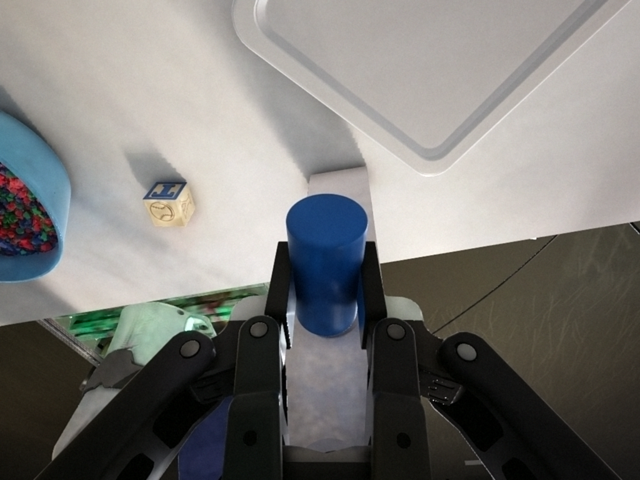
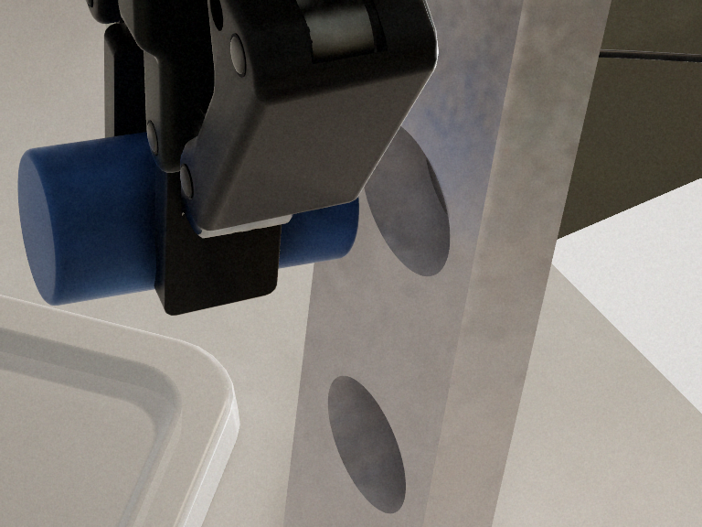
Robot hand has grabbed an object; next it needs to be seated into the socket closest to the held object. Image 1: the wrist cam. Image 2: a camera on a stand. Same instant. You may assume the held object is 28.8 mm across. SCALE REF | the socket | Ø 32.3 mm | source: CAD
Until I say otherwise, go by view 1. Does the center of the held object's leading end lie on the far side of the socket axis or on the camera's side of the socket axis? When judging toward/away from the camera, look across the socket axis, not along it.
Camera's side
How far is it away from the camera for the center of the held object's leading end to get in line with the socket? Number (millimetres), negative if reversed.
11
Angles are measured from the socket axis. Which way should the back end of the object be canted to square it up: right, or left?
It should be canted left.
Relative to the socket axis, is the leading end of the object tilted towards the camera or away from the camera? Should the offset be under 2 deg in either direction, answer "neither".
Away
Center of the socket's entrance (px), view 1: (332, 311)
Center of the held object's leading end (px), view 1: (326, 309)
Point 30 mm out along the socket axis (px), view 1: (321, 273)
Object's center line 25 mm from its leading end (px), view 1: (326, 276)
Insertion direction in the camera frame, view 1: [0.20, 0.74, 0.64]
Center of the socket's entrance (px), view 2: (404, 198)
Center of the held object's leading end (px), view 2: (333, 182)
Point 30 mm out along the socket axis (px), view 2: (271, 247)
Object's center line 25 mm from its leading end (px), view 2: (207, 201)
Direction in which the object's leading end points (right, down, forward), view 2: [0.93, -0.16, 0.33]
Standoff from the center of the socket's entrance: 17 mm
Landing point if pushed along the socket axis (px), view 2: (410, 154)
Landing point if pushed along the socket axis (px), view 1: (332, 330)
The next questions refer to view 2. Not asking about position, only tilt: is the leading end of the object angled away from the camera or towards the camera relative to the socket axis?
Towards
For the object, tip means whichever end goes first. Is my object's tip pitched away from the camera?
No.
